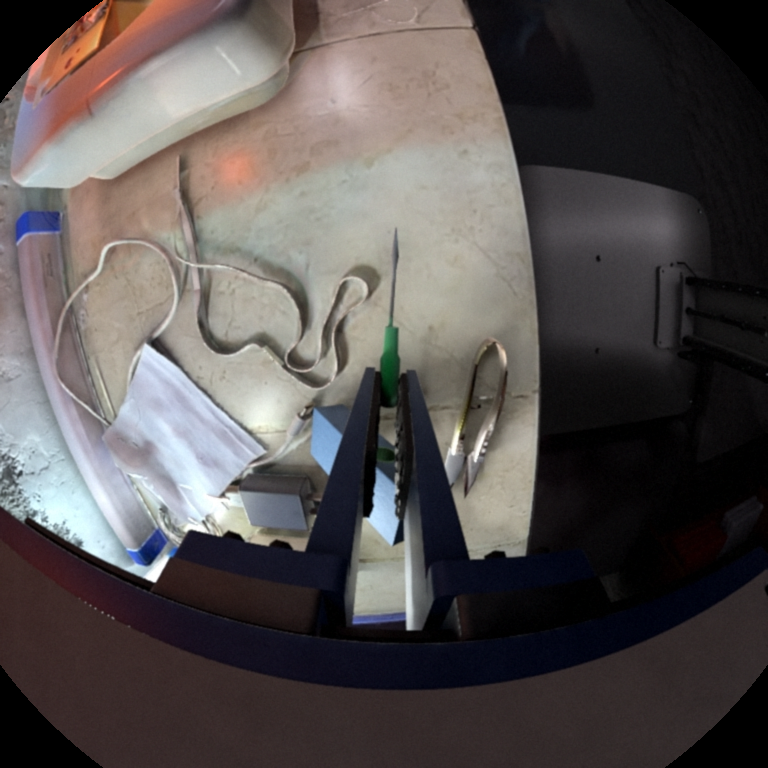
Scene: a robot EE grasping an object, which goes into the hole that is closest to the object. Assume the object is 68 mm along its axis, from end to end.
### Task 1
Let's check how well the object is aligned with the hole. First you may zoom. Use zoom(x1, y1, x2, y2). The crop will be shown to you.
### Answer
zoom(310, 320, 510, 520)
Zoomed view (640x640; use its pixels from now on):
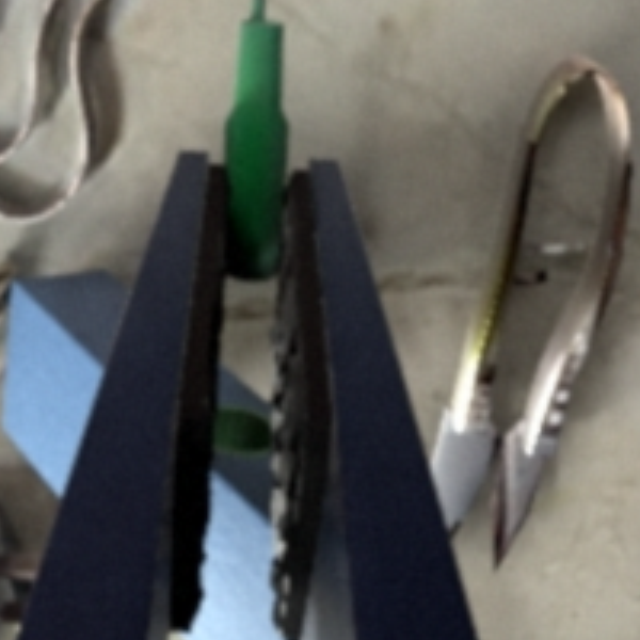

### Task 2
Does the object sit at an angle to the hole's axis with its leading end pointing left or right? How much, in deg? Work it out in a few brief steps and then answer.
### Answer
Leading end at [249, 274]
30 mm back along its center line: [261, 32]
If it were straight, that would be at [291, 36]
The difference has a component of 30.0 px left
At about 8.67 px/mm, that's 30.0 / 8.67 = 3.5 mm
Its tail end leans asin(3.5 / 30) = 7° that way, so its leading end points right
Final answer: right, 7°

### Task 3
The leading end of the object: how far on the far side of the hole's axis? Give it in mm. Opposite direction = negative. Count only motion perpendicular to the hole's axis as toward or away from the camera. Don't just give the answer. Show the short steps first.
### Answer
Leading end at [249, 274], hole at [237, 430]
Gap along the axis ≈ 26.0 mm
Pushed straight in, it lands at [218, 449]
Its miss has a component of 22.4 px to the near side
Scale that way ≈ 3.85 px/mm
Offset = 22.4 / 3.85 = 5.8 mm
Final answer: -5.8
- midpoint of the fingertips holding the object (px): [251, 259]
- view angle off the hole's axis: 59°
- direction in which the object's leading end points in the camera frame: [-0.04, 0.95, 0.31]
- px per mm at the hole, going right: 7.2
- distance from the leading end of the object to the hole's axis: 6.2 mm
